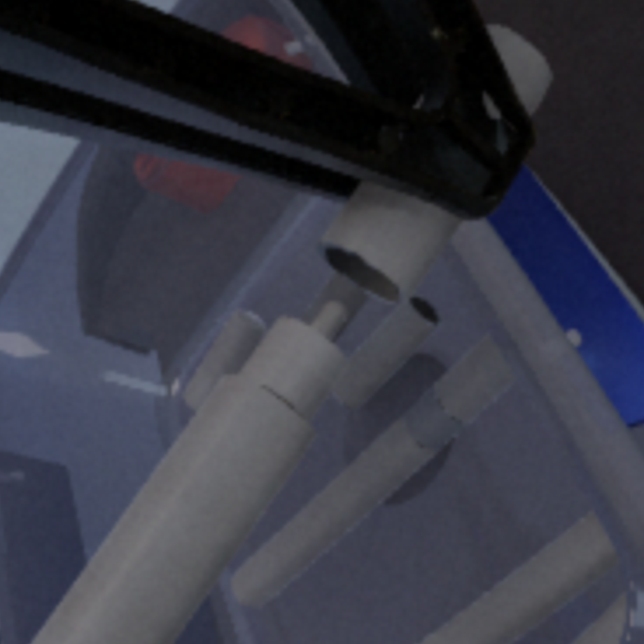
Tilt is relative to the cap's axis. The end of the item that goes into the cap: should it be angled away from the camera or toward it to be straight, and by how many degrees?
Toward the camera, 6°

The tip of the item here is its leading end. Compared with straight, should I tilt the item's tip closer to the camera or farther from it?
Closer to the camera.

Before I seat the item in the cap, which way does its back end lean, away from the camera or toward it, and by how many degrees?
Toward the camera, by 6 degrees.
